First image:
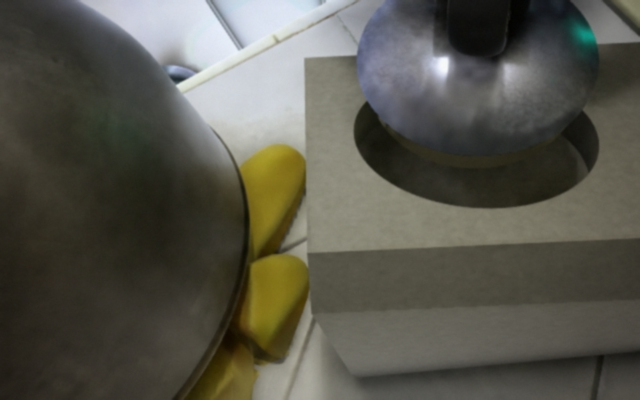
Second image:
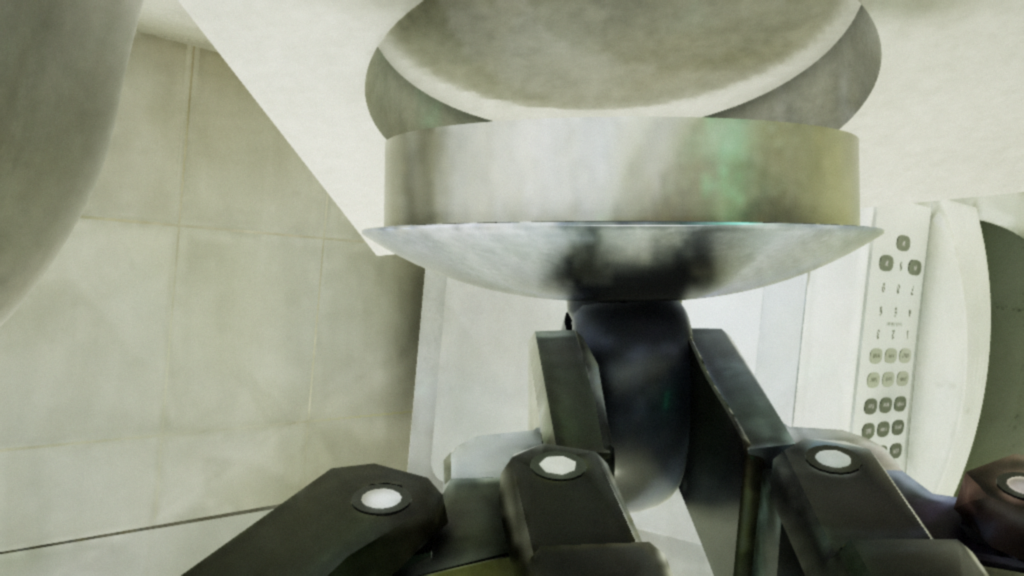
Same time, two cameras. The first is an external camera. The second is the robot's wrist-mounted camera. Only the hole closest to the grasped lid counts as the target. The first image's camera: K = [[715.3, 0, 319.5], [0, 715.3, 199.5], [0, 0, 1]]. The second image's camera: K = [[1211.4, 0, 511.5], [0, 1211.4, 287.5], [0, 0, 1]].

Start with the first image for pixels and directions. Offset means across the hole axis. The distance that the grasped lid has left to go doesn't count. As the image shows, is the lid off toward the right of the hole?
No
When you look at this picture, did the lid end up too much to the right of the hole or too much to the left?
left
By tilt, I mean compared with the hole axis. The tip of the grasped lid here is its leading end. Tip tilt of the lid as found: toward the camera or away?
As found, the tip is tilted 22° away from the camera.
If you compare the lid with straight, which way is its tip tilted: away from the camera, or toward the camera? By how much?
Away from the camera, 22 degrees
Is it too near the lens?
No
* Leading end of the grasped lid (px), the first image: x=472, y=79
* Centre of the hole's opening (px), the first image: x=473, y=129
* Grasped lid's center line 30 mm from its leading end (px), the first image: x=478, y=16
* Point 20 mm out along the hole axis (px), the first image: x=479, y=76
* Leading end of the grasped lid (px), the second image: x=618, y=145
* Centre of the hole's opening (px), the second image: x=619, y=97
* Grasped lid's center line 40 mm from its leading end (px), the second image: x=617, y=420
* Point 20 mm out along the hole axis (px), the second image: x=627, y=213
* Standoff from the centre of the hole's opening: 13 mm
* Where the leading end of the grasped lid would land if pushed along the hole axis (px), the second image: x=612, y=66
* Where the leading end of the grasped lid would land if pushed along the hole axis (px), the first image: x=468, y=114
